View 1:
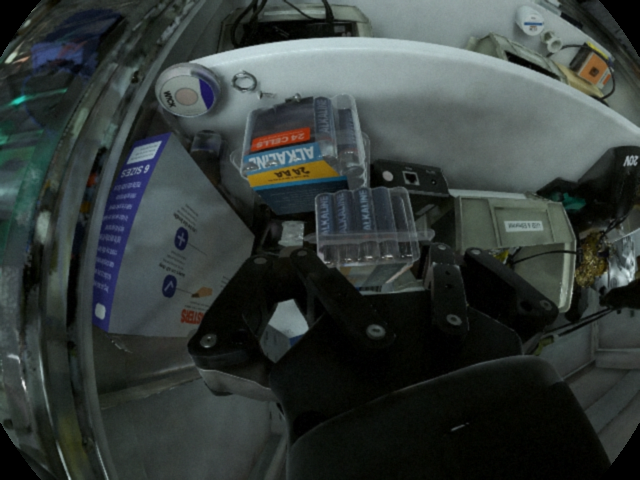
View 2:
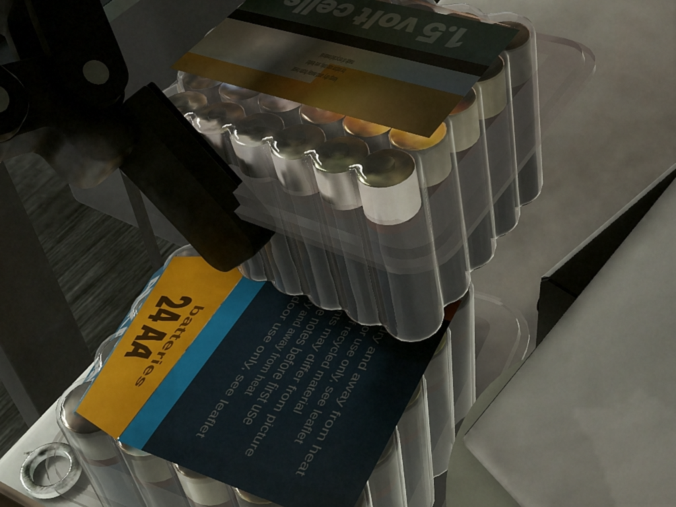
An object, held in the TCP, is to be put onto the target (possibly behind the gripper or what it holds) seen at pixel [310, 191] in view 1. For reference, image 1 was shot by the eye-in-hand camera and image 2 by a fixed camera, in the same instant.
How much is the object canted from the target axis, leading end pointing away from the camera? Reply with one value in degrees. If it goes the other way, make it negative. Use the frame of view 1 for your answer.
5

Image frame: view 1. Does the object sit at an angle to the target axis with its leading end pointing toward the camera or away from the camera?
away

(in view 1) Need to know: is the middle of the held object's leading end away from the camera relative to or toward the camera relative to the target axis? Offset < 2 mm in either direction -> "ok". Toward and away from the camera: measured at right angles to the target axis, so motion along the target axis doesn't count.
away

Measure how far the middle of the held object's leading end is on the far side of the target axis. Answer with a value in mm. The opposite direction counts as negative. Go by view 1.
8.8

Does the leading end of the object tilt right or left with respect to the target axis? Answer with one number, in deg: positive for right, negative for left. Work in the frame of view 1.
0

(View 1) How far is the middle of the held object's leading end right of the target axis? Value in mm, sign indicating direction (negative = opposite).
29.6

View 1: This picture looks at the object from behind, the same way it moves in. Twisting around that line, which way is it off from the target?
Clockwise.
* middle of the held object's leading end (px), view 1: x=357, y=212
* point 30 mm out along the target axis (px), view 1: x=312, y=234
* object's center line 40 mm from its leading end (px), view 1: x=362, y=270
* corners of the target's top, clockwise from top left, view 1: x=237, y=173, x=364, y=153, x=365, y=206, x=276, y=216
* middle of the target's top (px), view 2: x=268, y=338
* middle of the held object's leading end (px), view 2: x=364, y=218
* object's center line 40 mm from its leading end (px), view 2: x=331, y=69
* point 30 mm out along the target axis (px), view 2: x=246, y=244
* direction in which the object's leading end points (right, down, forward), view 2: [0.18, 0.71, 0.68]
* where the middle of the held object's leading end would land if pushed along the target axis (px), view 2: x=368, y=262
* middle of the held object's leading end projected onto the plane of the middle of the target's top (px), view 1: x=354, y=193
